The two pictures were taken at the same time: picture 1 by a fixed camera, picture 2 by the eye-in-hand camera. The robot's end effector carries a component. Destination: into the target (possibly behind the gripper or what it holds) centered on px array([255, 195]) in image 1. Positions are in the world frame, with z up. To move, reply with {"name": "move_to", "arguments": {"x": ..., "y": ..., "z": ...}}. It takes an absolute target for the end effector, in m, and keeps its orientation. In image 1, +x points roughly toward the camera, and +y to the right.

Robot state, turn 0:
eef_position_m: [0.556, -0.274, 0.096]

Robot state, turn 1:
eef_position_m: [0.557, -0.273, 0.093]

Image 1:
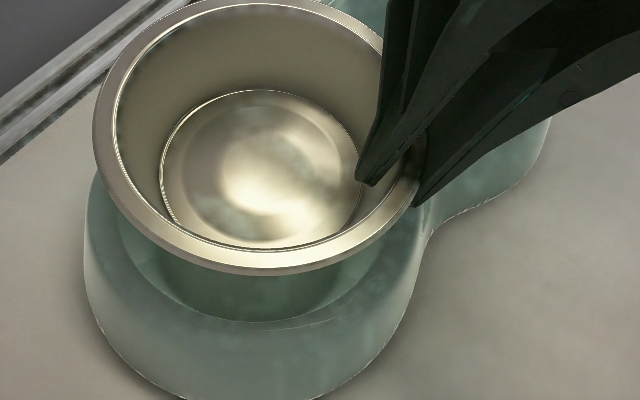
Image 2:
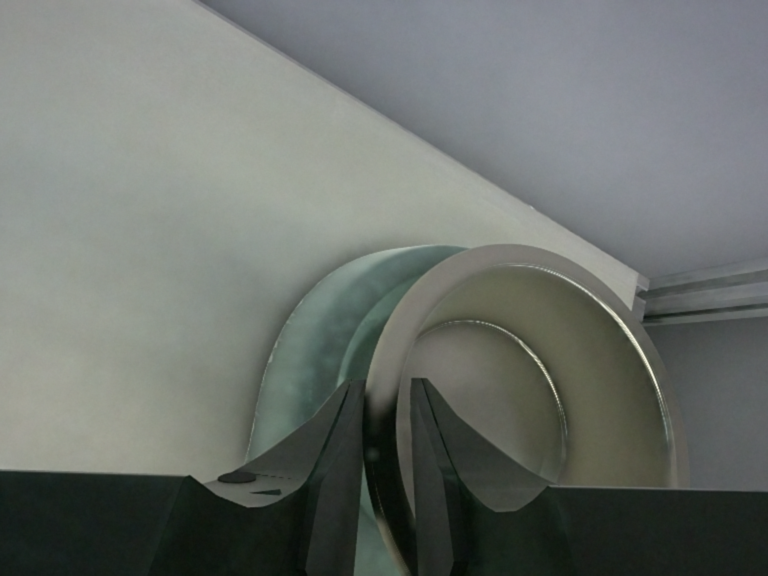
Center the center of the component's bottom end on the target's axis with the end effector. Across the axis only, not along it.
{"name": "move_to", "arguments": {"x": 0.565, "y": -0.275, "z": 0.093}}
